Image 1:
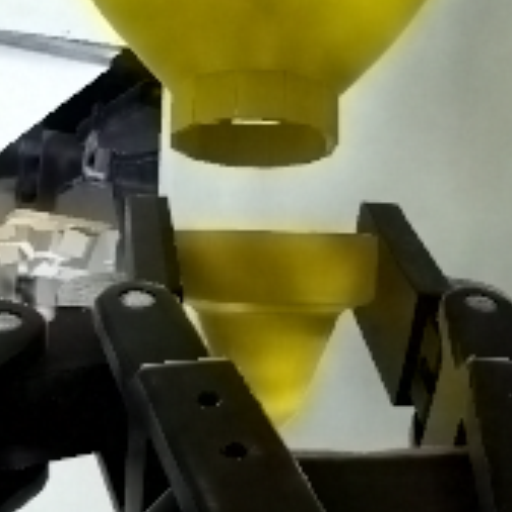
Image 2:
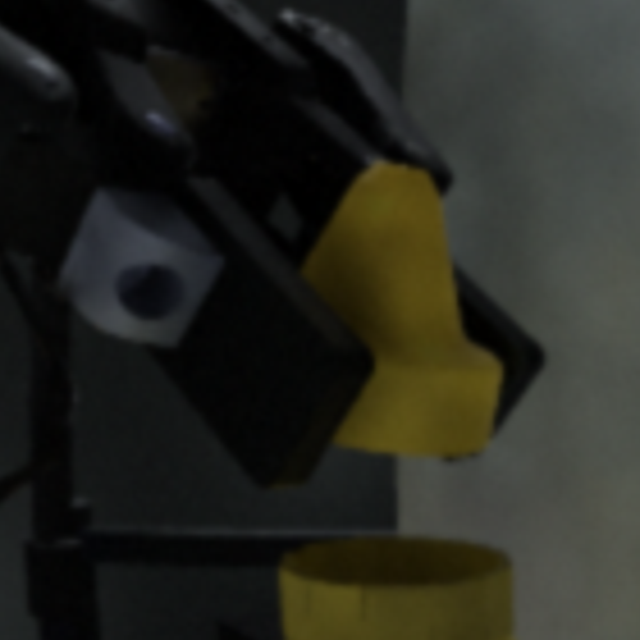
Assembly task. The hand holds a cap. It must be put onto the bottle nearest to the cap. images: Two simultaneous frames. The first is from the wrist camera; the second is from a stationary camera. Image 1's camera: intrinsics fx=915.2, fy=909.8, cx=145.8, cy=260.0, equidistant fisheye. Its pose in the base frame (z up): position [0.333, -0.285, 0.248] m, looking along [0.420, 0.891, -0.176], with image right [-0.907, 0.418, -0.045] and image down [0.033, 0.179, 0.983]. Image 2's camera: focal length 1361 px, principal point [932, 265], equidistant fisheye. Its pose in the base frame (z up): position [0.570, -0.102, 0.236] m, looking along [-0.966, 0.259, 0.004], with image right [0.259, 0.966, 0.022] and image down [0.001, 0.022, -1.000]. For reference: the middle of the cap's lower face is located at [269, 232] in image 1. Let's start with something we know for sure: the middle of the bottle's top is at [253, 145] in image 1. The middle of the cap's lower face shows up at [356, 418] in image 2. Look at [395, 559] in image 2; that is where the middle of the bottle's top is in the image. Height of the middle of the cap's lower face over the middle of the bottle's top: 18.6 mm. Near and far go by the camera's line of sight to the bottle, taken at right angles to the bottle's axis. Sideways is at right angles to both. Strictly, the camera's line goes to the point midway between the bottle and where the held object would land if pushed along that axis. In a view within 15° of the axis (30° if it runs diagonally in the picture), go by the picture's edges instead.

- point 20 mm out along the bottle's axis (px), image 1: [251, 248]
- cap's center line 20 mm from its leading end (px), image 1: [266, 344]
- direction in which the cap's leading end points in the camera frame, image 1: [0.03, -1.00, -0.01]
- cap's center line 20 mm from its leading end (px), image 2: [380, 276]
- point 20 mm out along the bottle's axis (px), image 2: [392, 413]
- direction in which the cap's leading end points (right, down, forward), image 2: [-0.21, 0.98, 0.01]
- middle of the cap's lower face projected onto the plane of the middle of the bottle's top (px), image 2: [359, 550]
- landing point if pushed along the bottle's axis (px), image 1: [271, 133]
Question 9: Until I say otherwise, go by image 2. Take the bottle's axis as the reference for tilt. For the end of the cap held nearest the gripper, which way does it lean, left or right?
right
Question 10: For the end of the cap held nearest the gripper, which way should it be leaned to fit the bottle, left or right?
left
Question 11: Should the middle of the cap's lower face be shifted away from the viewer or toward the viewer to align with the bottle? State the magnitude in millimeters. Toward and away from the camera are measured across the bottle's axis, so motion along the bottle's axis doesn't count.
6.2 mm toward
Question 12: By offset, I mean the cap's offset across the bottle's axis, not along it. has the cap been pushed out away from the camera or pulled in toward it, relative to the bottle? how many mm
pushed out away from the camera, 6.2 mm
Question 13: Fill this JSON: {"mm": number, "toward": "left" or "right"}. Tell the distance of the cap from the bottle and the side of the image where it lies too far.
{"mm": 5.1, "toward": "left"}
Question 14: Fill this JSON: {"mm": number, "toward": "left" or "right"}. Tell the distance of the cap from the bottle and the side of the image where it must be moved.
{"mm": 5.1, "toward": "right"}
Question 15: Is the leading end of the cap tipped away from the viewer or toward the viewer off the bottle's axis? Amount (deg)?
5.1 deg away
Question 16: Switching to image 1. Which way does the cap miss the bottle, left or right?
right
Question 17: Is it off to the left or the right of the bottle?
right
